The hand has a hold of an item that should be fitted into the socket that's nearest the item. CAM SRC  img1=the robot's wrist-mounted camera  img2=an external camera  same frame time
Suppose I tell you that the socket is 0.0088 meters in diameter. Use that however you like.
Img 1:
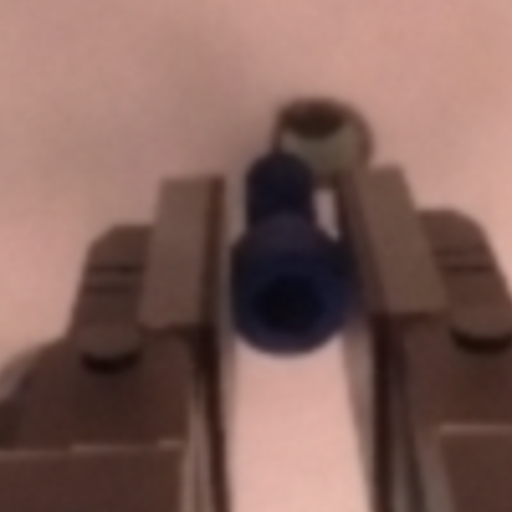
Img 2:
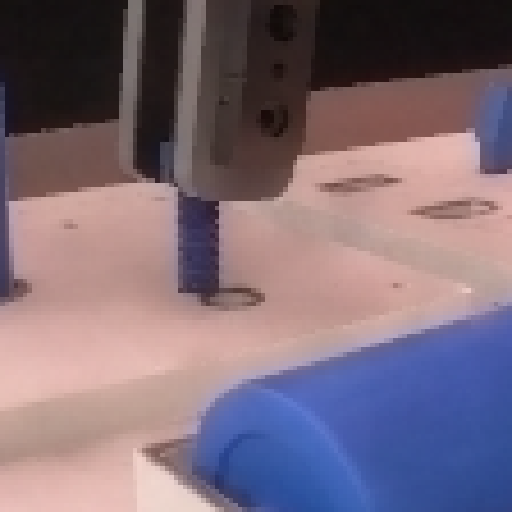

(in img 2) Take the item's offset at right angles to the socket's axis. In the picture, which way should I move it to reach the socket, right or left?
right

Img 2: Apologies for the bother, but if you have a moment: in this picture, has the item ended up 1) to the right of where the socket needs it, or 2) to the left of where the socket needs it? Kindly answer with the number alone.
2

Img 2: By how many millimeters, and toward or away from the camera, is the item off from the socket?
2.0 mm away from the camera.

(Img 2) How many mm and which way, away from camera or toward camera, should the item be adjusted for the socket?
2.0 mm toward the camera.
